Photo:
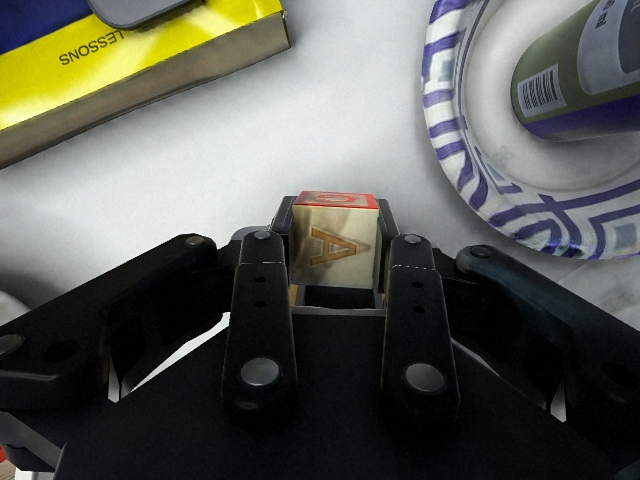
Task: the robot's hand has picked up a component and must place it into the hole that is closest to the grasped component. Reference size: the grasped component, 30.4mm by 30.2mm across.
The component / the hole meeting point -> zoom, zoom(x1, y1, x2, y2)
zoom(230, 170, 430, 370)
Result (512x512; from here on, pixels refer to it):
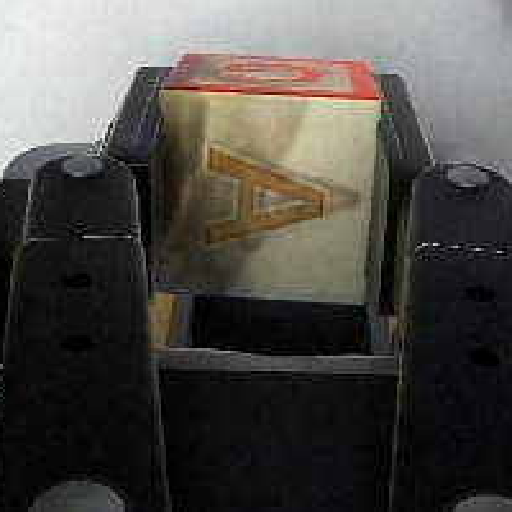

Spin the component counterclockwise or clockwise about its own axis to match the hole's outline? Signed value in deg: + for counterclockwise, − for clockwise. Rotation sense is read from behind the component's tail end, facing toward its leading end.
1

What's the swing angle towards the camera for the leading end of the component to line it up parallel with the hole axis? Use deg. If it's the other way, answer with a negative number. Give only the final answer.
-15

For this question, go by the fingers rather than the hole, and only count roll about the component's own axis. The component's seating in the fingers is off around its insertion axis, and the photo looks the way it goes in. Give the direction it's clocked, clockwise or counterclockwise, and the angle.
clockwise, 2°

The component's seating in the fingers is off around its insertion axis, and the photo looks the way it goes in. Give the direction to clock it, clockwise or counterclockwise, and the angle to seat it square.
counterclockwise, 2°

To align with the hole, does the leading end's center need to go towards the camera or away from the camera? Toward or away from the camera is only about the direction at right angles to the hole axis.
towards

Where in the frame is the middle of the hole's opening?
(279, 353)

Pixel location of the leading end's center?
(262, 262)

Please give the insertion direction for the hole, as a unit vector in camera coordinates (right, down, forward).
[-0.04, 0.85, 0.53]

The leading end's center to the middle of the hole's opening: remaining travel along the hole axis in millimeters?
16.8 mm

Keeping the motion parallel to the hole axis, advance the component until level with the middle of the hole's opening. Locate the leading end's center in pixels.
(256, 342)

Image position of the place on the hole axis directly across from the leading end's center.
(286, 272)
